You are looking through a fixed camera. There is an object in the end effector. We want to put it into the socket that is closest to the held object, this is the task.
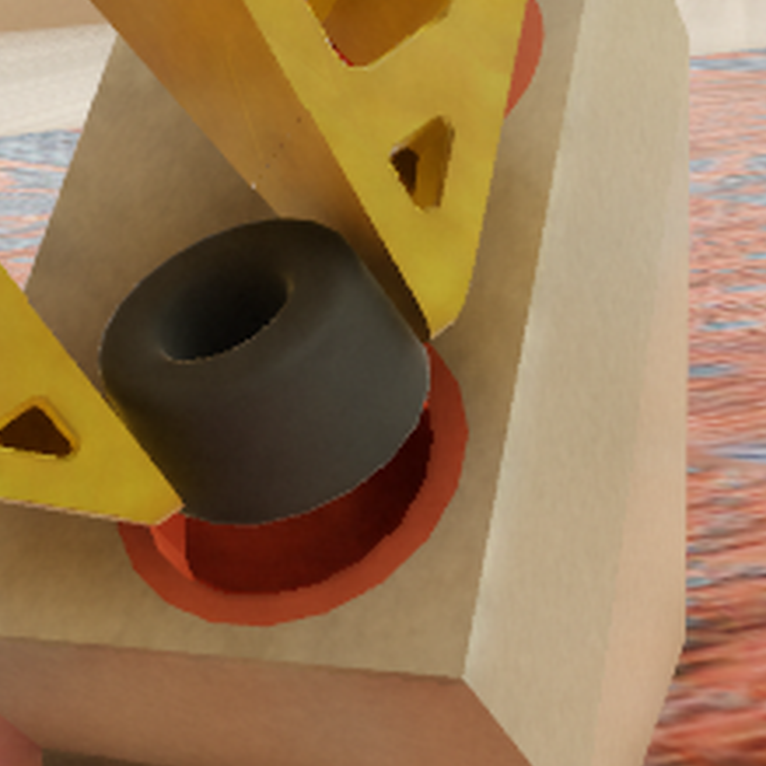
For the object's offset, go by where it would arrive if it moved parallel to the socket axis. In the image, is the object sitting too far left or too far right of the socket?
Right

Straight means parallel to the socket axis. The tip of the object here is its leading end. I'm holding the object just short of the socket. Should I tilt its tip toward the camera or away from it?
Away from the camera.

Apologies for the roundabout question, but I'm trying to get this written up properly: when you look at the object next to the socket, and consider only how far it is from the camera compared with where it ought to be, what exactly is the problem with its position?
It's too close to the camera

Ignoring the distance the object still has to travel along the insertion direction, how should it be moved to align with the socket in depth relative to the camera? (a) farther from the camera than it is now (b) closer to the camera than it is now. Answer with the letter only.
a

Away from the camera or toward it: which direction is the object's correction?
Away from the camera.
